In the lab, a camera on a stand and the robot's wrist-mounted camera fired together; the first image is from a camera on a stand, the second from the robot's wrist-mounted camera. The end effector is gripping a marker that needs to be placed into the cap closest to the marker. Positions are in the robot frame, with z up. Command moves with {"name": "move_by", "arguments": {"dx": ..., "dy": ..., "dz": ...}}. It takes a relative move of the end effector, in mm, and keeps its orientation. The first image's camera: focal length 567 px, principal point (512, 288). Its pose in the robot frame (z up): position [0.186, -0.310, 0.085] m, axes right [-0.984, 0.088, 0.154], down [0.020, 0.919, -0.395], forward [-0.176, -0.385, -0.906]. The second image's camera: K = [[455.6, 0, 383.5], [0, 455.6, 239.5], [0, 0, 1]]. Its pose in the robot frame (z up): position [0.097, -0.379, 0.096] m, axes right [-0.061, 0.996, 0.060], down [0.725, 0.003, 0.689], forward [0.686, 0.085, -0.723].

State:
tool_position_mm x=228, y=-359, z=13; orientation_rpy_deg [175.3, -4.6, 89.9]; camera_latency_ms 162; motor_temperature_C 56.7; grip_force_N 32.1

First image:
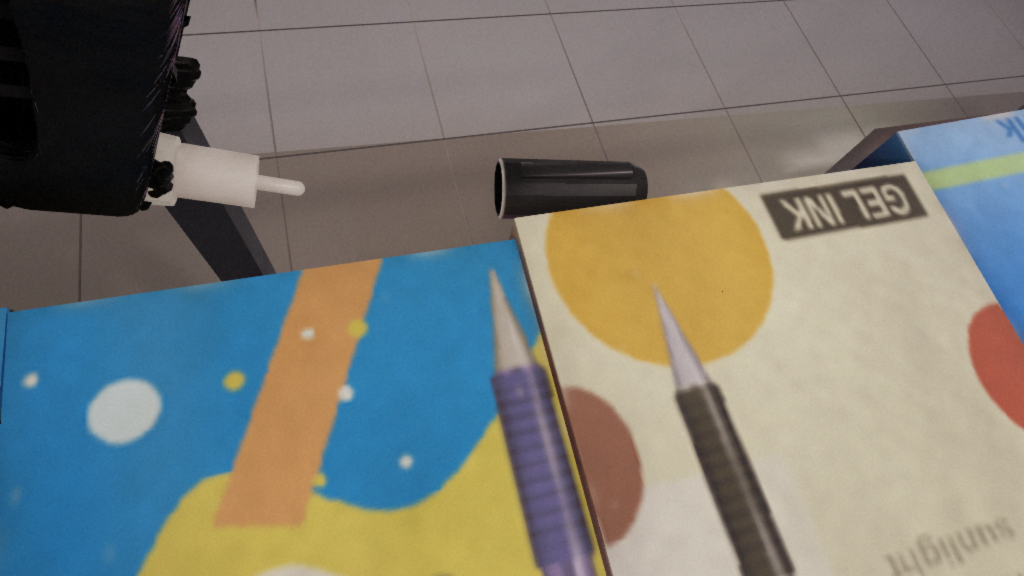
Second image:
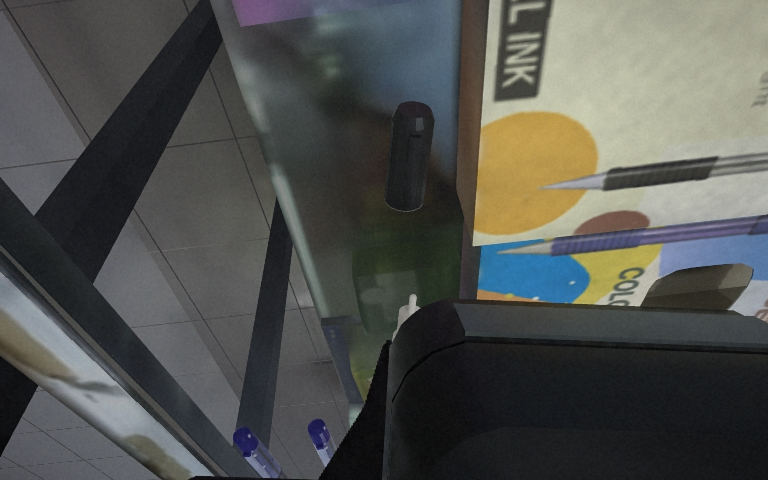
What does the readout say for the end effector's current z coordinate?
13 mm
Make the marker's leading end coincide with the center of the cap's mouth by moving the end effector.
{"name": "move_by", "arguments": {"dx": -30, "dy": -5, "dz": -7}}
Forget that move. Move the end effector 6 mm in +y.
{"name": "move_by", "arguments": {"dx": 0, "dy": 6, "dz": 0}}
